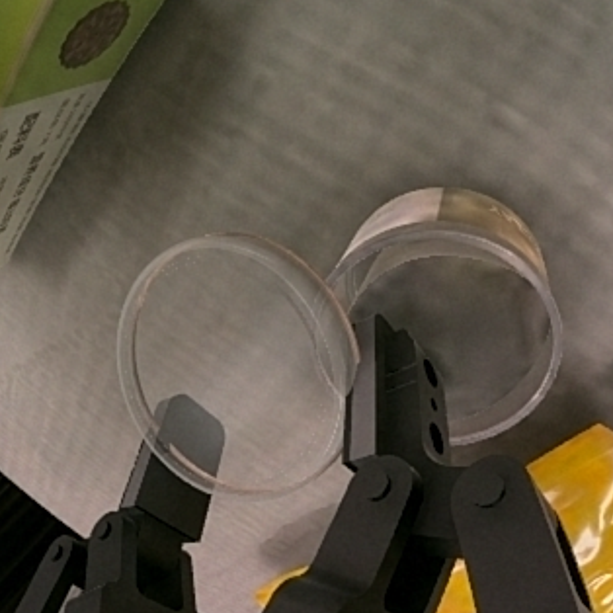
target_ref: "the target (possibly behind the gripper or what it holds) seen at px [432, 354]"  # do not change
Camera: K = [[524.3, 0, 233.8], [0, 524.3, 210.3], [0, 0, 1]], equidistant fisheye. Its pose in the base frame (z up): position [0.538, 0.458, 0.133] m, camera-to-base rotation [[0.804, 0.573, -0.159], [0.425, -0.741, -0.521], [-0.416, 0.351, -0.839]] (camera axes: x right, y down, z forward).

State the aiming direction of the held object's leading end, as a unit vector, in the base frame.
[0.31, -0.22, -0.92]
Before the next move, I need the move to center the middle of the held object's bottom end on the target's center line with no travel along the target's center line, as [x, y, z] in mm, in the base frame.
[34.4, 27.2, 0.0]
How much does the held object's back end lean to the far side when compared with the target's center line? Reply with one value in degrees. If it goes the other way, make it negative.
-17
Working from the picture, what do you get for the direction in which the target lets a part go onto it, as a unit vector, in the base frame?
[0.00, 0.00, -1.00]
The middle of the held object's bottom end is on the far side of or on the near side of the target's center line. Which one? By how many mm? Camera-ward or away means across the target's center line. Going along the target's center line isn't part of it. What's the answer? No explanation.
17.7 mm to the far side
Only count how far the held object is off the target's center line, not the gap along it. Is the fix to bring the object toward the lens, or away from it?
Toward the lens, 17.7 mm.
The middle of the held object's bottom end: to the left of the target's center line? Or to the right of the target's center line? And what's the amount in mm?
40.1 mm left
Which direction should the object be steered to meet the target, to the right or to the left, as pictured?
It should be steered to the right.
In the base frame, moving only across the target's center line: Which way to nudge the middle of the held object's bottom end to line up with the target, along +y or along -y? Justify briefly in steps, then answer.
Move right ≈ 40.1 mm, along [0.97, 0.25, 0.00]
Move to the far side ≈ -17.7 mm, along [0.25, -0.97, 0.00]
y: 40.1 × 0.25 + -17.7 × -0.97 = 27.2 mm
Answer: +y
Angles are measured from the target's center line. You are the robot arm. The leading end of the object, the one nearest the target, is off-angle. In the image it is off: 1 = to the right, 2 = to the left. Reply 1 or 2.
1
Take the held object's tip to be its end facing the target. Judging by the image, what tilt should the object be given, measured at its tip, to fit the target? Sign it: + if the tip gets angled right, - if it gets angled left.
-14°
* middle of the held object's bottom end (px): (232,369)
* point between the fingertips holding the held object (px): (278,392)
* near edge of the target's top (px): (491,242)
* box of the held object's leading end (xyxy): [133, 232, 363, 492]
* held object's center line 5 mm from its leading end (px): (220,374)
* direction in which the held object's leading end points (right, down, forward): [0.54, 0.02, 0.84]
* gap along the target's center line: 12.1 mm
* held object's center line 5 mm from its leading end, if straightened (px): (223,382)
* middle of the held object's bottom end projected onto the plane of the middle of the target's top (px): (253,340)
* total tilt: 22 deg
